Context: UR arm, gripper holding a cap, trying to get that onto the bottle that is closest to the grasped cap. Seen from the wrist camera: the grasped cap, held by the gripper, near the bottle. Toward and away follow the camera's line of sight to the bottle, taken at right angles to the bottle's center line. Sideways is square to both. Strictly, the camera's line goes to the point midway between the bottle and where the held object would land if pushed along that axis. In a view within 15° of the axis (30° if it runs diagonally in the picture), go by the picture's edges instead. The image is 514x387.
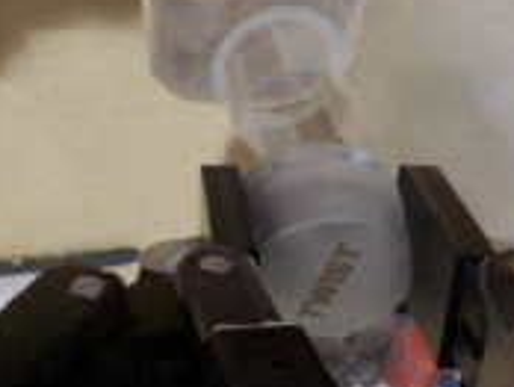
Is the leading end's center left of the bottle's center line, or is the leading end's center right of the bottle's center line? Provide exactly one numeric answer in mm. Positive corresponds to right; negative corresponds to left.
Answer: -2.6
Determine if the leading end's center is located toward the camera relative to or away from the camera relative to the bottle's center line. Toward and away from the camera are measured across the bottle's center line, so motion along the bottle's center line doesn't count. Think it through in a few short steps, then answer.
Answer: Leading end at (314, 206), bottle at (294, 115)
Gap along the axis ≈ 30.0 mm
Pushed straight on, it lands at (285, 124)
Its miss has a component of 5.9 px away from the camera
Scale that way ≈ 3.69 px/mm
Offset = 5.9 / 3.69 = 1.6 mm
=> away
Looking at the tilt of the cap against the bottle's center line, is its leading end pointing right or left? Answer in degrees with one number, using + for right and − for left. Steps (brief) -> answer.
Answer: Leading end at (314, 206)
20 mm back along its center line: (328, 278)
If it were straight, that would be at (337, 275)
The difference has a component of 9.5 px left
At about 5.71 px/mm, that's 9.5 / 5.71 = 1.7 mm
Its tail end leans asin(1.7 / 20) = 5° that way, so its leading end points right
=> +5
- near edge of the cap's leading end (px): (291, 144)
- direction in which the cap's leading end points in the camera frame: [0.03, -0.65, 0.76]
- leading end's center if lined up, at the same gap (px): (324, 196)
